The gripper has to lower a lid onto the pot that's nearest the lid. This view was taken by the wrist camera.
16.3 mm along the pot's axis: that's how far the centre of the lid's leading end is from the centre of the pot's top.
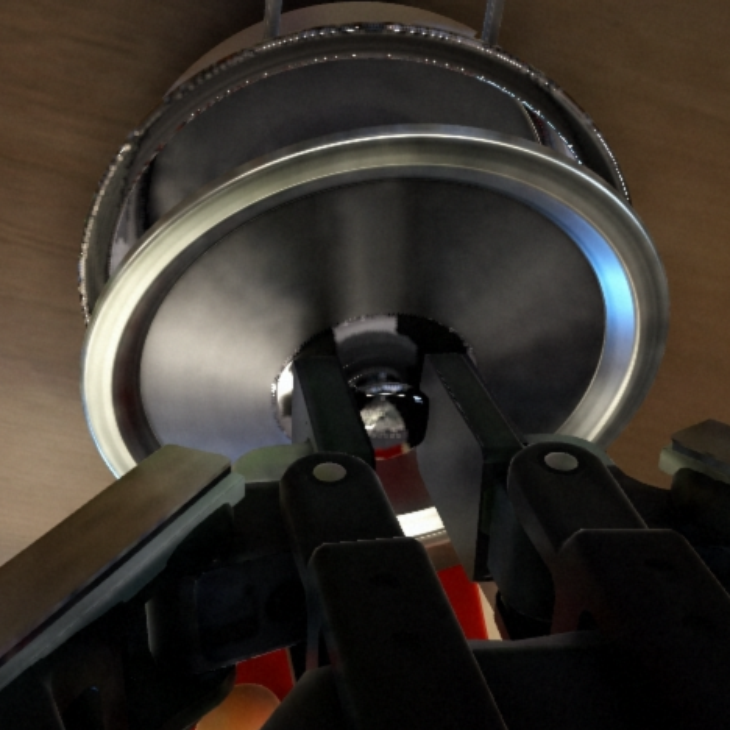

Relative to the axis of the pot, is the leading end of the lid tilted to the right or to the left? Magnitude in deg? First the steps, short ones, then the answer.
Leading end at x=371, y=376
10 mm back along its center line: x=381, y=418
If it were straight, that would be at x=376, y=414
The difference has a component of 4.3 px to the right
At about 6.09 px/mm, that's 4.3 / 6.09 = 0.7 mm
Its back end leans asin(0.7 / 10) = 4° that way, so its leading end points to the left
=> 4° left

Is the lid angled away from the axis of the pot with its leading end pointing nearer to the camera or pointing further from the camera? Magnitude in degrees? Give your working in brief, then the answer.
Leading end at x=371, y=376
10 mm back along its center line: x=381, y=418
If it were straight, that would be at x=376, y=414
The difference has a component of 4.9 px further from the camera
At about 4.54 px/mm, that's 4.9 / 4.54 = 1.1 mm
Its back end leans asin(1.1 / 10) = 6° that way, so its leading end points nearer to the camera
=> 6° nearer

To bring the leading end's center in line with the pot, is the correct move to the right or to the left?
Left

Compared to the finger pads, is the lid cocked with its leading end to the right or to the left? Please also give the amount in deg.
0°

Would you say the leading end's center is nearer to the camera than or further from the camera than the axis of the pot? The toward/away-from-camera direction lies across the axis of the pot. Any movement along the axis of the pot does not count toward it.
Further

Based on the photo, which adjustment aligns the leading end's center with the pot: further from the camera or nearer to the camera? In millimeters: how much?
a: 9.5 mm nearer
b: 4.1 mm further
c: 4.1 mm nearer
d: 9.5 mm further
c

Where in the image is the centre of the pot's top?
x=354, y=303

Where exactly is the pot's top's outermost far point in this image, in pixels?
x=376, y=496

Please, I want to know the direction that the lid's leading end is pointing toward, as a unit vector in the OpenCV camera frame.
[-0.08, -0.74, 0.66]

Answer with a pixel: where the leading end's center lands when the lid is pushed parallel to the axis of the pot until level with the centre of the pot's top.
x=365, y=321
